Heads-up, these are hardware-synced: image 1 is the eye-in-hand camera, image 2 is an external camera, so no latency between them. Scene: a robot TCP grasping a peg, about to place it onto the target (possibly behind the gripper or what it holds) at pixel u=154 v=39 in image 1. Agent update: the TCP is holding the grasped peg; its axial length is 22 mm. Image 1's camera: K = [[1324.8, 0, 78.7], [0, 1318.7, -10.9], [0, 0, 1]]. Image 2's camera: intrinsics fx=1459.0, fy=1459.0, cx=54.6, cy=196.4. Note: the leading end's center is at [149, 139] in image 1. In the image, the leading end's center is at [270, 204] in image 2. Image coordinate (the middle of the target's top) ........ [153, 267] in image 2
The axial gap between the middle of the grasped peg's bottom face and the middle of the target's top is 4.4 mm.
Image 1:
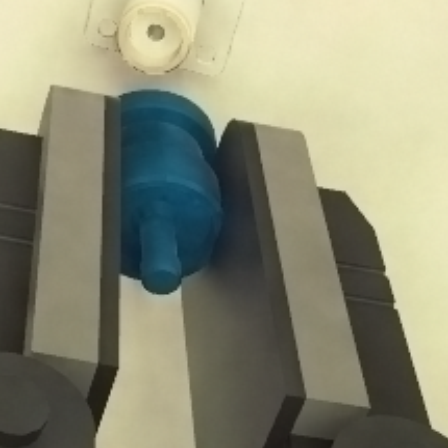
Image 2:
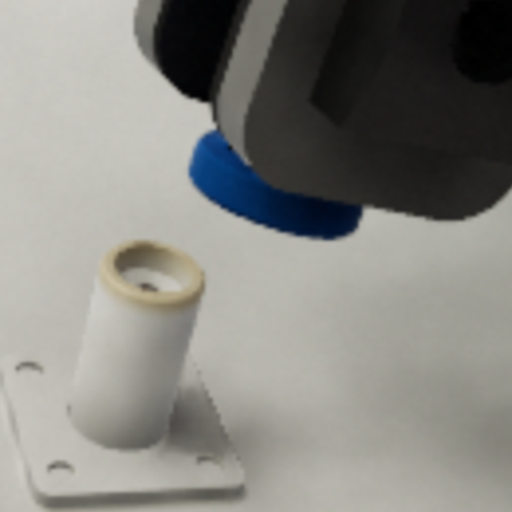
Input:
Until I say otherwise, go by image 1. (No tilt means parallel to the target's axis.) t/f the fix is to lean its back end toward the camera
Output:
true
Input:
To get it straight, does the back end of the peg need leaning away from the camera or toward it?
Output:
Toward the camera
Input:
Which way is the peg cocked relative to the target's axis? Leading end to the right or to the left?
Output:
Left
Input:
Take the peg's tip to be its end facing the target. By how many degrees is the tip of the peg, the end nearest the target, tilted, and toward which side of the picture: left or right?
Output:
11° to the left
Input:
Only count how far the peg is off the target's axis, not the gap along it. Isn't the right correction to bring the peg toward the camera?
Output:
Yes
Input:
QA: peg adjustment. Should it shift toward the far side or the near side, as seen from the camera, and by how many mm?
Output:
Near side, 9.4 mm
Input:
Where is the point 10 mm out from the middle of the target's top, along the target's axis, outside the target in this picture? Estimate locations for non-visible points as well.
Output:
[144, 75]
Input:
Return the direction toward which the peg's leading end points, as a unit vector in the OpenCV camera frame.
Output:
[0.00, -0.50, 0.86]
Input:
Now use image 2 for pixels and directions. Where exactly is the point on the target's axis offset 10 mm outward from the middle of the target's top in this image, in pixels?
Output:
[179, 157]
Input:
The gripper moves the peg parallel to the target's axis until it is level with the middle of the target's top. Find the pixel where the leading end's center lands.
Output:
[257, 250]
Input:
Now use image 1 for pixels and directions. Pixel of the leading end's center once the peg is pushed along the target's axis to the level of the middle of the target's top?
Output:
[153, 122]
